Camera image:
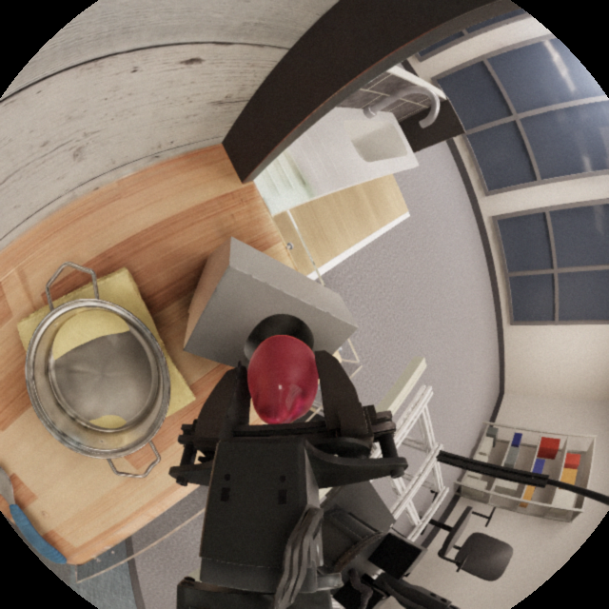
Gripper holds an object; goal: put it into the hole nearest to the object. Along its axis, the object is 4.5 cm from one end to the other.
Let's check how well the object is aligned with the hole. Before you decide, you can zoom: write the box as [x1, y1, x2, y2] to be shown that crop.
[180, 260, 370, 450]
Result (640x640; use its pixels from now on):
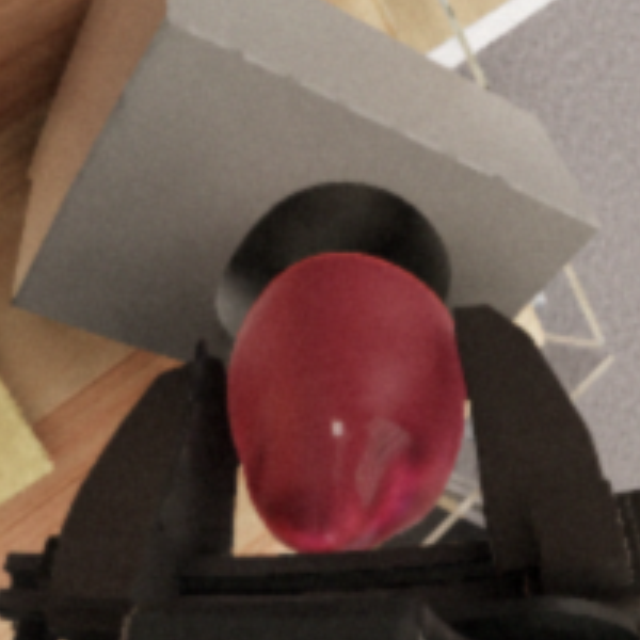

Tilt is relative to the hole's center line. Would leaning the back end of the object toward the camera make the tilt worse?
Yes

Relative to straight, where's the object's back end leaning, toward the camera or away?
It's leaning toward the camera.

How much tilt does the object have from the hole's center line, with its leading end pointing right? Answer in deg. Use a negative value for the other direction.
11

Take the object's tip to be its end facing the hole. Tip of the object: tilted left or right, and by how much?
Right by 11°
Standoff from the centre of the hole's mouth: 11 mm
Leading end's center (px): (347, 348)
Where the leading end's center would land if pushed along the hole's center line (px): (337, 305)
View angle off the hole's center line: 45 deg

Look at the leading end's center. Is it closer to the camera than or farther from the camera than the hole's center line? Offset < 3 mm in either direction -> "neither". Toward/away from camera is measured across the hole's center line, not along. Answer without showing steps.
Farther
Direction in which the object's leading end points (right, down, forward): [-0.03, -0.52, 0.86]
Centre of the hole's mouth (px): (335, 282)
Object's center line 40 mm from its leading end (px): (340, 538)
